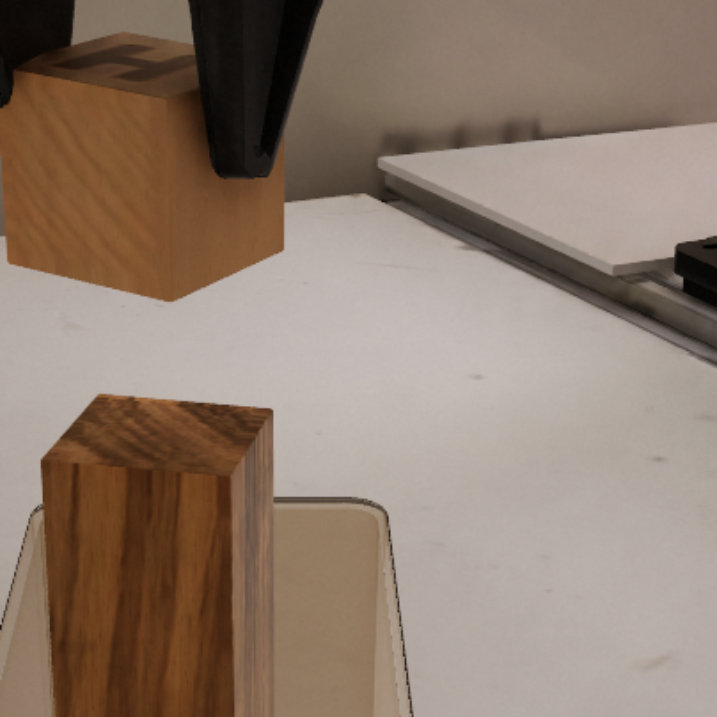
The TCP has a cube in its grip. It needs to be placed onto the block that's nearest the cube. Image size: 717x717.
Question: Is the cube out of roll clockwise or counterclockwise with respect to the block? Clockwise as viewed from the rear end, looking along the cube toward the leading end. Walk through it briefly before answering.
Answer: Across its leading end, its midline runs from (69, 239) to (230, 276)
Matched to the block, that would run from (53, 249) to (245, 266)
So it's rolled about 21° clockwise
Final answer: clockwise

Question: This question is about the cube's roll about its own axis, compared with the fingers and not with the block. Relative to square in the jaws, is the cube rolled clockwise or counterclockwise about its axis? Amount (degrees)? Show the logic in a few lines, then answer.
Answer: Across its leading end, its midline runs from (69, 239) to (230, 276)
Square in the fingers, that would run from (57, 245) to (241, 270)
So it's rolled about 13° clockwise
Final answer: clockwise, 13 degrees
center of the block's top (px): (161, 432)
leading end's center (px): (148, 257)
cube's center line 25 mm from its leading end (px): (144, 93)
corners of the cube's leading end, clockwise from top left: (5, 264), (128, 216), (285, 251), (171, 304)
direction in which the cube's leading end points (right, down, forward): [-0.06, 0.90, 0.43]
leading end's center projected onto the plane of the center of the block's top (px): (153, 429)
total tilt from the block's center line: 2 degrees
